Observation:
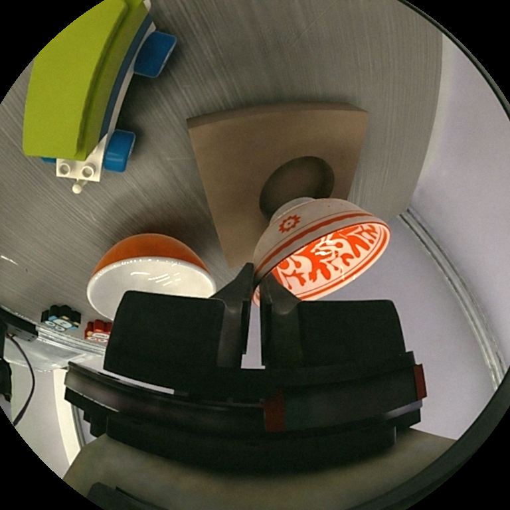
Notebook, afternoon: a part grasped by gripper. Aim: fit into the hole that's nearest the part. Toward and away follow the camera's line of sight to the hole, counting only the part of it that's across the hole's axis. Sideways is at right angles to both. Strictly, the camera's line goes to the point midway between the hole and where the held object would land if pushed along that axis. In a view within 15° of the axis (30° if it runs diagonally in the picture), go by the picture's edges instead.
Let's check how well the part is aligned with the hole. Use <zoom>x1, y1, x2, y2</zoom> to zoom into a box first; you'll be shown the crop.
<zoom>160, 120, 370, 330</zoom>
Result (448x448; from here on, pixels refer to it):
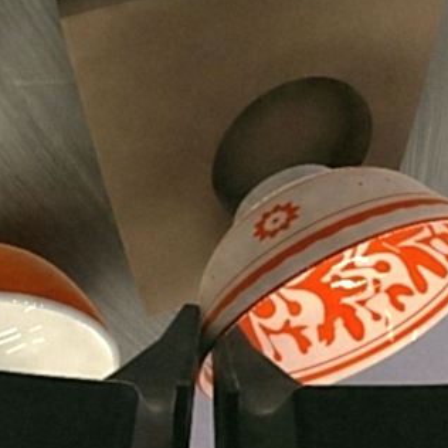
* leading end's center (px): [289, 210]
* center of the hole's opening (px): [297, 158]
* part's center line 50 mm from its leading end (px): [344, 310]
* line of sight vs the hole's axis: 48°
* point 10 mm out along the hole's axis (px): [310, 173]
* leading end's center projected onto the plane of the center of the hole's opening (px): [283, 200]
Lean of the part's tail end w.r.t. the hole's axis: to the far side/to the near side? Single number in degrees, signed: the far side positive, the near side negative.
1
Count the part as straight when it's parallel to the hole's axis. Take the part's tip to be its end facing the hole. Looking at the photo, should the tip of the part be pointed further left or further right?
It should be pointed further left.
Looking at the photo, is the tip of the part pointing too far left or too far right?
It's pointing too far right.
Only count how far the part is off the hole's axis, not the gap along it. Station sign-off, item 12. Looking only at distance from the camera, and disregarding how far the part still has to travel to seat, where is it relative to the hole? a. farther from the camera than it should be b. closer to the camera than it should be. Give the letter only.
a
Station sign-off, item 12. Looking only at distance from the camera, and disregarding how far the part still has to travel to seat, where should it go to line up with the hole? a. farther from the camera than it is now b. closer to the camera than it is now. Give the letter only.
b
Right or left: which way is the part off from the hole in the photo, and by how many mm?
Left, 15.3 mm
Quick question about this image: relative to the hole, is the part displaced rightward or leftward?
It's displaced leftward.
